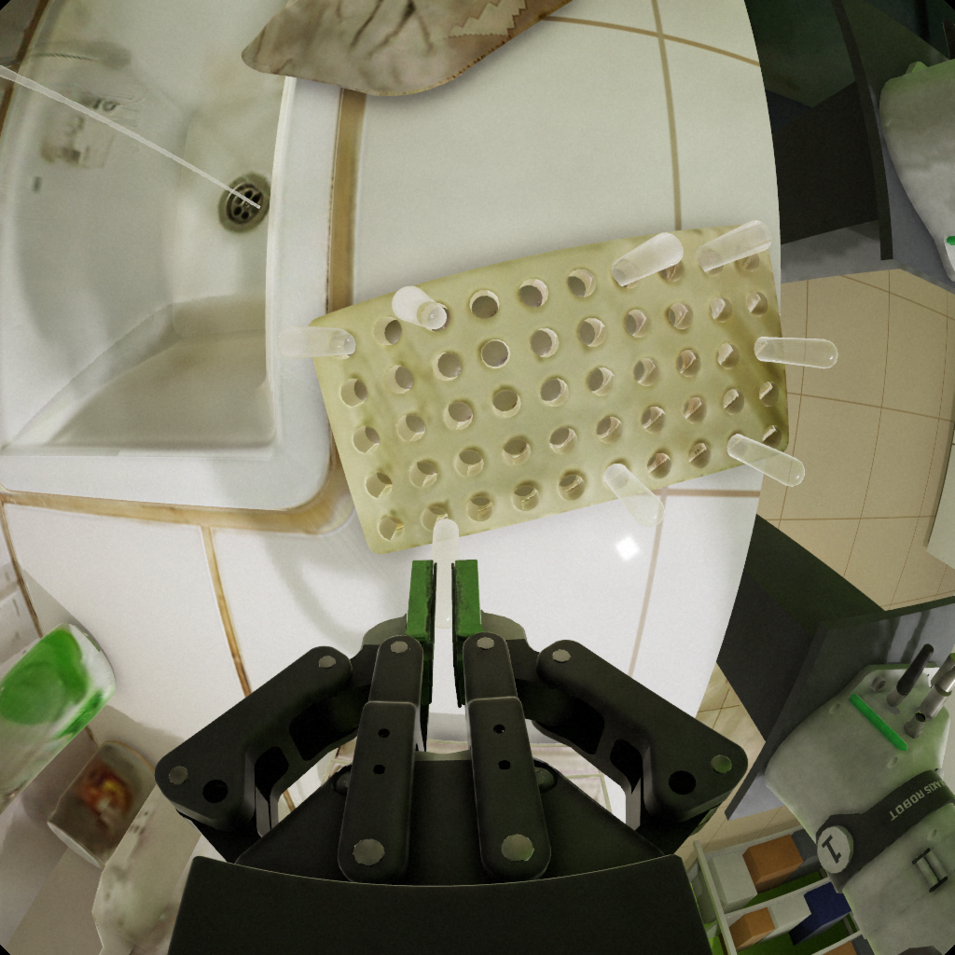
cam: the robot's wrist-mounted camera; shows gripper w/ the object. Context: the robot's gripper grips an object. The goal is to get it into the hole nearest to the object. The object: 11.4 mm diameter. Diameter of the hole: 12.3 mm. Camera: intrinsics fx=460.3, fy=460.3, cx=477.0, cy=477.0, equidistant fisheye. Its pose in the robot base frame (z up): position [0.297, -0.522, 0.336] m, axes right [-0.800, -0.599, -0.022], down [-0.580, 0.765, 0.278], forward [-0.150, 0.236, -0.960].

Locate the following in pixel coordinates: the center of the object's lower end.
(446, 530)
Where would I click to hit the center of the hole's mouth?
(434, 518)
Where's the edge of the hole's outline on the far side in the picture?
(431, 531)
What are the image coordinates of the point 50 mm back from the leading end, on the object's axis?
(444, 586)
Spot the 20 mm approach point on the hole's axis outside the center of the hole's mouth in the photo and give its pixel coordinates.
(429, 536)
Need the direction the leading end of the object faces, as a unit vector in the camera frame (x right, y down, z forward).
[-0.05, -0.29, 0.96]
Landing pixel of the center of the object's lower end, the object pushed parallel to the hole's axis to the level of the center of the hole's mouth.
(446, 527)
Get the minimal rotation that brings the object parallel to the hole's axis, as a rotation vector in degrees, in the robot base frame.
[-2, 4, 0]
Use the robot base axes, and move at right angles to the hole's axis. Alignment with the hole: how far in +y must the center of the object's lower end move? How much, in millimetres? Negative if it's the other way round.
0.0
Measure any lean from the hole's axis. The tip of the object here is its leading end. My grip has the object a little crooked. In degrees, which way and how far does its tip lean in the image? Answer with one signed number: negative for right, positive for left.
4°
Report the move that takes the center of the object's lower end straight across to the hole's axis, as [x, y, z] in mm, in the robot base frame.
[6.6, 0.0, 0.0]
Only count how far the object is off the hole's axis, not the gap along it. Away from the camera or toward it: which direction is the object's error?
Away from the camera.
